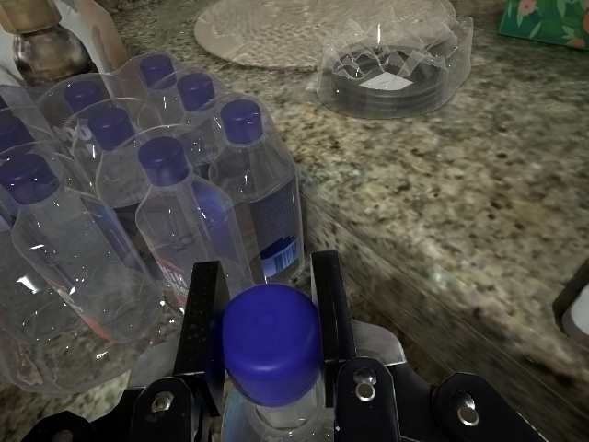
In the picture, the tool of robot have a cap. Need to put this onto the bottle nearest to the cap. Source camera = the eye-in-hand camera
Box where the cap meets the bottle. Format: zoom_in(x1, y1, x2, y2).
zoom_in(180, 252, 370, 442)
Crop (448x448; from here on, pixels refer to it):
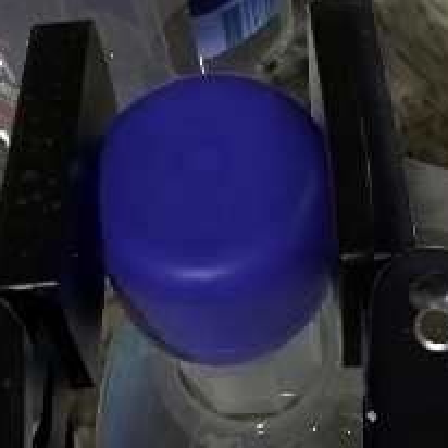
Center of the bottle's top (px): (239, 294)
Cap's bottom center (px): (224, 248)
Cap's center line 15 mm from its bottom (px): (210, 187)
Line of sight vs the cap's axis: 28°
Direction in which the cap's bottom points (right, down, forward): [0.08, 0.73, 0.68]
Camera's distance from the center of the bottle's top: 14.0 cm
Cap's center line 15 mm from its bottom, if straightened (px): (210, 194)
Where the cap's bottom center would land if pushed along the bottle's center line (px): (239, 305)
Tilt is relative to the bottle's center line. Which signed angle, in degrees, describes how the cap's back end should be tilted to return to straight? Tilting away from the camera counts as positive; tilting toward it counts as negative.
-3°
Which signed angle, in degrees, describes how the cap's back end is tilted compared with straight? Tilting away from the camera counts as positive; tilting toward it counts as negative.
+3°
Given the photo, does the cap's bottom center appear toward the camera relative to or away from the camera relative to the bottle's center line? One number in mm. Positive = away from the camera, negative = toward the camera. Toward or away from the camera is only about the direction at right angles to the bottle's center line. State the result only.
-1.5
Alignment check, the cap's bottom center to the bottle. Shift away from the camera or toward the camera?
Away
